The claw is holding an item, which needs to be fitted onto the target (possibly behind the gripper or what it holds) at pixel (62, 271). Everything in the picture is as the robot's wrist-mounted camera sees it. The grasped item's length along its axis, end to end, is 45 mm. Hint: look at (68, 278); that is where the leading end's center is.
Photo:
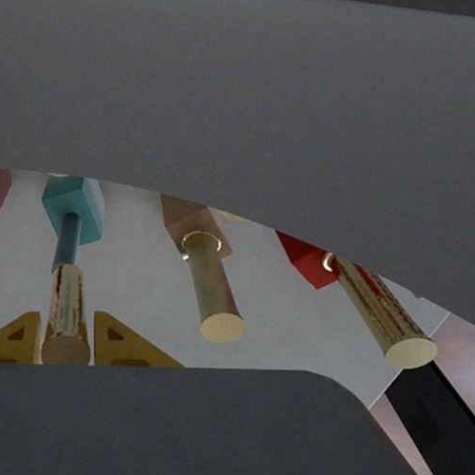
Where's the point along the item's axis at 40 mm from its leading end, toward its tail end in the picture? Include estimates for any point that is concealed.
(66, 345)
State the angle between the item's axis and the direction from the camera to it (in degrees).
30.2°
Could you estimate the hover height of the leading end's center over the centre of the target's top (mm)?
4.2 mm
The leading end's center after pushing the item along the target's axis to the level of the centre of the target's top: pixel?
(69, 271)
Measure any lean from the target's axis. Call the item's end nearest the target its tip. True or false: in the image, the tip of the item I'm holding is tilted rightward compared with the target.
False
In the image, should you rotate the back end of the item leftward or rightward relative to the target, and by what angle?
Leftward, 3.3°
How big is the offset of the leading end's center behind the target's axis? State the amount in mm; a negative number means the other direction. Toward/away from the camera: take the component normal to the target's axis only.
-0.6
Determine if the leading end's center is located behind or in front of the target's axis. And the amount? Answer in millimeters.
in front, 0.6 mm
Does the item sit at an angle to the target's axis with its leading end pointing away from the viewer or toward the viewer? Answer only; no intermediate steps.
away
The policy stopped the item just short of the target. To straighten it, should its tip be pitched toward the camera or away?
Its tip should be pitched toward the camera.
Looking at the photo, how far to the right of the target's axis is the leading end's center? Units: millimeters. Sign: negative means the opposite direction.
2.7
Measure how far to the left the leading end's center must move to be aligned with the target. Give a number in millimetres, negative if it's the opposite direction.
2.7
